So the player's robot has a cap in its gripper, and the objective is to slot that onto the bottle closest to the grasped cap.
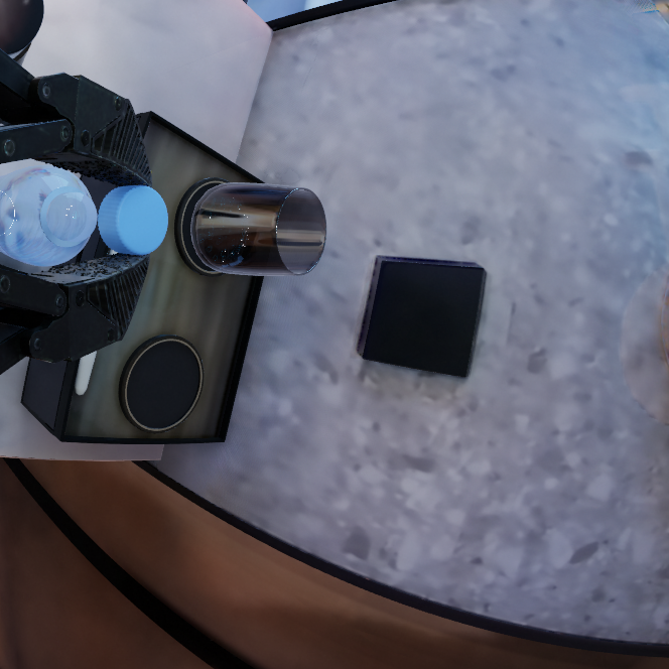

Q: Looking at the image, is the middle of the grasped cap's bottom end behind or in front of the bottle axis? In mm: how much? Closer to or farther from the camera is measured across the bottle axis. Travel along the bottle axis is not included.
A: Behind, 6.9 mm
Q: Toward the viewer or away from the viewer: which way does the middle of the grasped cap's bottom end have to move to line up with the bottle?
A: Toward
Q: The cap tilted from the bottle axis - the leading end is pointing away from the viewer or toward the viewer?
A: Toward
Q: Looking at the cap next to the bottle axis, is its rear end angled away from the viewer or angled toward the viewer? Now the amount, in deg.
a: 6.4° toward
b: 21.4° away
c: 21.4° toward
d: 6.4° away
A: d
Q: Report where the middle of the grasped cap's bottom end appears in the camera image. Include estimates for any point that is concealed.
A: (124, 219)
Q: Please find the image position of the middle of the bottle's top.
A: (76, 217)
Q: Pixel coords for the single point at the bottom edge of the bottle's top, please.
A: (75, 242)
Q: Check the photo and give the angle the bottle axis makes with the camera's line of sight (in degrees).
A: 25.8°
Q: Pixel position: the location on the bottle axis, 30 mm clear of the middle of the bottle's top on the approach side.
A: (104, 218)
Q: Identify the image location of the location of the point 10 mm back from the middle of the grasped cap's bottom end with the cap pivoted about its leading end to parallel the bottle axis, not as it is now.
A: (136, 220)
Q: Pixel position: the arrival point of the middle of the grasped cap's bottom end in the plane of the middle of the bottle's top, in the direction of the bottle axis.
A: (87, 218)
